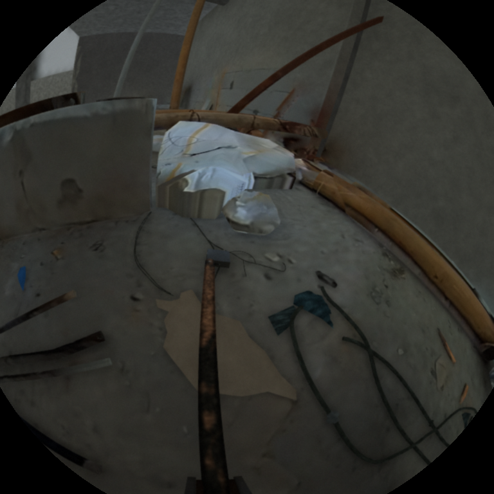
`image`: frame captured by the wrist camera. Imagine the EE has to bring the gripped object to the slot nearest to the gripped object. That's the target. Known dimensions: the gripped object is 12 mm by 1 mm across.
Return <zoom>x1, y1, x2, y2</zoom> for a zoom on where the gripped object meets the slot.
<zoom>160, 210, 260, 310</zoom>
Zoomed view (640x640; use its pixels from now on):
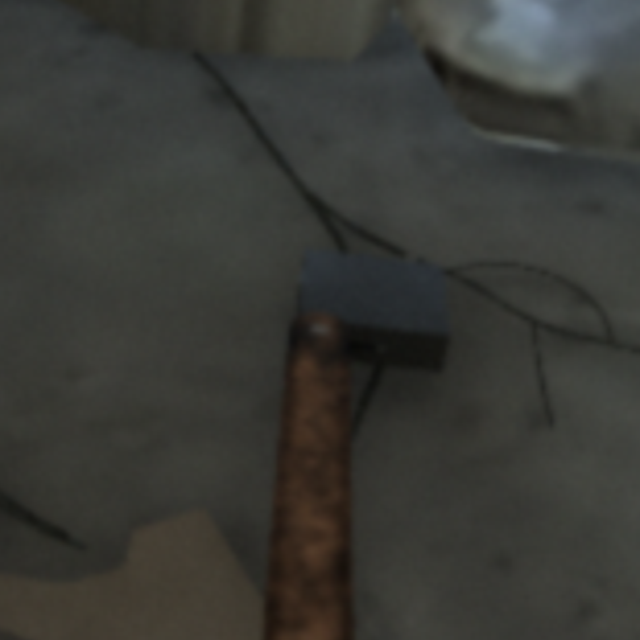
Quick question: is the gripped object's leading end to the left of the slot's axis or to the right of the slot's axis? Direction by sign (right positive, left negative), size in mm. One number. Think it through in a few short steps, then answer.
Leading end at (320, 315), slot at (347, 344)
Gap along the axis ≈ 2.0 mm
Pushed straight in, it lands at (321, 310)
Its miss has a component of 27.5 px left
Scale that way ≈ 4.93 px/mm
Offset = 27.5 / 4.93 = 5.6 mm
Answer: -5.6
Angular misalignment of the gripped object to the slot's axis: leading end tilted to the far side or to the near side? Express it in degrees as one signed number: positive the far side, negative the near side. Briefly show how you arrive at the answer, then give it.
Leading end at (320, 315)
50 mm back along its center line: (314, 448)
If it were straight, that would be at (314, 475)
The difference has a component of 26.2 px to the near side
At about 4.66 px/mm, that's 26.2 / 4.66 = 5.6 mm
Its back end leans asin(5.6 / 50) = 6° that way, so its leading end points to the far side
Answer: 6
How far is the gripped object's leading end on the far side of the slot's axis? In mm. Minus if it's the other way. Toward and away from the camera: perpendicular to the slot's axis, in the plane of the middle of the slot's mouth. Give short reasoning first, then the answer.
Leading end at (320, 315), slot at (347, 344)
Gap along the axis ≈ 2.0 mm
Pushed straight in, it lands at (321, 310)
Its miss has a component of 33.9 px to the near side
Scale that way ≈ 4.13 px/mm
Offset = 33.9 / 4.13 = 8.2 mm
Answer: -8.2
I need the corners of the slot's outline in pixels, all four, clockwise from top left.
(317, 337), (378, 345), (377, 351), (316, 344)
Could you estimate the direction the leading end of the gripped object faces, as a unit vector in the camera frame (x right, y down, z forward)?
[-0.15, -0.38, 0.91]
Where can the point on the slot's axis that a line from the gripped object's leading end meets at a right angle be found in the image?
(347, 350)
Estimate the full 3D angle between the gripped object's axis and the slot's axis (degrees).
6°
